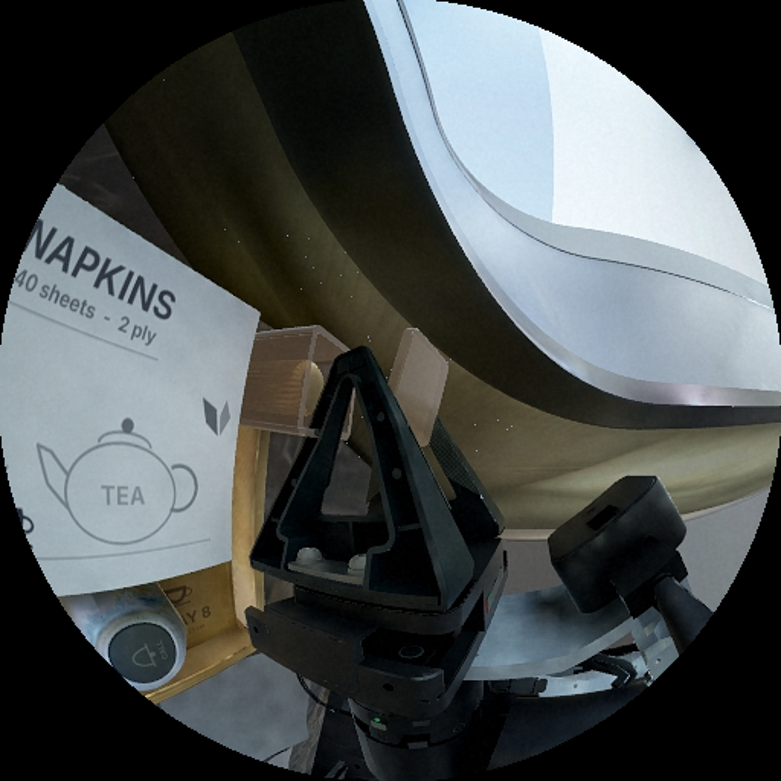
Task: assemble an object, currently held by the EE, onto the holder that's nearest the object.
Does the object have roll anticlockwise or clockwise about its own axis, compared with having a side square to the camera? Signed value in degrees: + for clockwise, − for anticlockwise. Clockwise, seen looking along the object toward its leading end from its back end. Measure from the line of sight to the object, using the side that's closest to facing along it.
11

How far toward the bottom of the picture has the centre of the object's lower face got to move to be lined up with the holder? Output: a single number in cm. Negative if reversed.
-0.1

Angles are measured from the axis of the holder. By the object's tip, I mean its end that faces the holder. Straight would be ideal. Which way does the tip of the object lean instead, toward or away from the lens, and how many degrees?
Away from the lens, 15°

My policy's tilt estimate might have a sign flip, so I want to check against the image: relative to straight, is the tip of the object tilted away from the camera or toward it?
The tip is tilted away from the camera.

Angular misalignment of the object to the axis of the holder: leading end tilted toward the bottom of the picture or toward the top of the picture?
Up

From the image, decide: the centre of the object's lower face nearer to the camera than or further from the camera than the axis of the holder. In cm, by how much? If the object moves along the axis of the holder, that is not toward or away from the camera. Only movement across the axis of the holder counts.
Further, 1.1 cm

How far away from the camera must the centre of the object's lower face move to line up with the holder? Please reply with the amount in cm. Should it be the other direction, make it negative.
-1.1
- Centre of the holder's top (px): (333, 388)
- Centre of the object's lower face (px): (414, 392)
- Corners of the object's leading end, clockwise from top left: (405, 323), (442, 364), (420, 445), (372, 434)
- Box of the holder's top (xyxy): [296, 320, 359, 441]
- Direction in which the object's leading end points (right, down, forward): [-0.83, -0.16, 0.53]
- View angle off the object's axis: 63 degrees
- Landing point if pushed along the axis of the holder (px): (346, 390)
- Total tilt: 17 degrees
